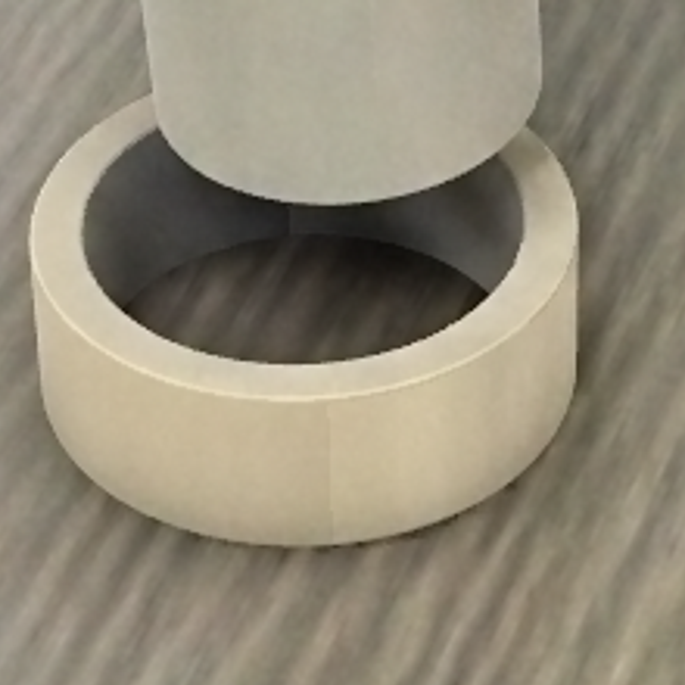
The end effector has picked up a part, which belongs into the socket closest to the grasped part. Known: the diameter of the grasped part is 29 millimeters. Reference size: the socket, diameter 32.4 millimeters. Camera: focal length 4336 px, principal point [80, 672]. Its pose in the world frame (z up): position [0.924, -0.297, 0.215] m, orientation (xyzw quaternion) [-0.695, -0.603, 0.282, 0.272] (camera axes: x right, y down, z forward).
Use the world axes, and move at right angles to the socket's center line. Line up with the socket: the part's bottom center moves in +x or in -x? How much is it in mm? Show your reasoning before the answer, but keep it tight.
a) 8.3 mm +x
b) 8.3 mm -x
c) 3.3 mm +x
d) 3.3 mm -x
Move right ≈ -3.7 mm, along [0.14, 0.99, 0.00]
Move away from the camera ≈ -8.9 mm, along [-0.99, 0.14, 0.00]
x: -3.7 × 0.14 + -8.9 × -0.99 = 8.3 mm
=> a
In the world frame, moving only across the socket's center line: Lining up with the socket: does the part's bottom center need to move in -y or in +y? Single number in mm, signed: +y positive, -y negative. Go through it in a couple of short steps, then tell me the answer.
Move right ≈ -3.7 mm, along [0.14, 0.99, 0.00]
Move away from the camera ≈ -8.9 mm, along [-0.99, 0.14, 0.00]
y: -3.7 × 0.99 + -8.9 × 0.14 = -4.9 mm
=> -4.9
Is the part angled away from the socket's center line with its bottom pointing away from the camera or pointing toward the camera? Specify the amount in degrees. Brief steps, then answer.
If it were straight, the part would be seen about 54° from end-on
It's seen about 54° from end-on
Its top leans 54 - 54 = 0°
=> 0 degrees
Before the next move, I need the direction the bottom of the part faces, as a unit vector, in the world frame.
[0.02, 0.05, -1.00]
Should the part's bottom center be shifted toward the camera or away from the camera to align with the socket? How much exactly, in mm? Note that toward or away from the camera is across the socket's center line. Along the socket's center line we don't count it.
8.9 mm toward
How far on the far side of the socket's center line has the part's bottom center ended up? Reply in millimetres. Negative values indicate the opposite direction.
8.9
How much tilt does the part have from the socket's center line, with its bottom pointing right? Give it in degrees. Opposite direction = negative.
3
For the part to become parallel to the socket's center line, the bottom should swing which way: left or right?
Left
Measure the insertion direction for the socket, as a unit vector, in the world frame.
[0.00, 0.00, -1.00]
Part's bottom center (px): [347, 87]
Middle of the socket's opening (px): [302, 220]
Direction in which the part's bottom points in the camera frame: [0.11, 0.72, 0.68]
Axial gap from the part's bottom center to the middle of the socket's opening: 5.4 mm
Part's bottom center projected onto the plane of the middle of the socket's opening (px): [349, 145]
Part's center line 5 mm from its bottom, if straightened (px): [346, 32]
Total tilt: 3 degrees
